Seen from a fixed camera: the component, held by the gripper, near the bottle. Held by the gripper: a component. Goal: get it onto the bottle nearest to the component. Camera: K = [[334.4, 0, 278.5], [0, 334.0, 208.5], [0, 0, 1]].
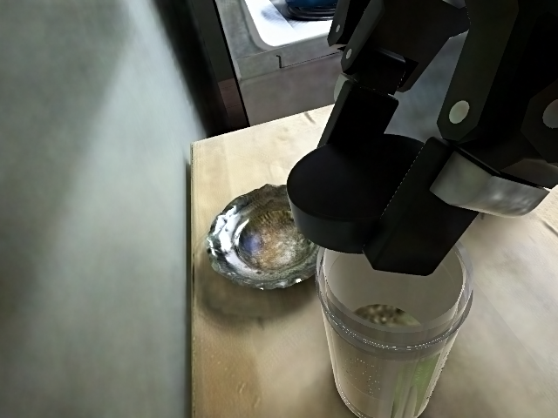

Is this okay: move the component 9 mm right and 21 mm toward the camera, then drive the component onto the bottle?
No. Swing the component's back end 4.8° right and 5.4° toward the camera, pivoting on its bottom. Then make that move, and guide it straight on.
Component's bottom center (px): (363, 200)
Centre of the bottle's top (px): (390, 261)
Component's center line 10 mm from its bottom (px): (361, 177)
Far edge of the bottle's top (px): (390, 208)
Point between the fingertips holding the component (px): (355, 218)
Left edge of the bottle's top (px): (316, 256)
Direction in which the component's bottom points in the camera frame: [0.24, 0.76, 0.60]
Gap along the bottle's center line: 5 mm
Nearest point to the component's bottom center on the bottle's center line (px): (391, 251)
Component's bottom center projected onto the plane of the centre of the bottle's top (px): (364, 211)
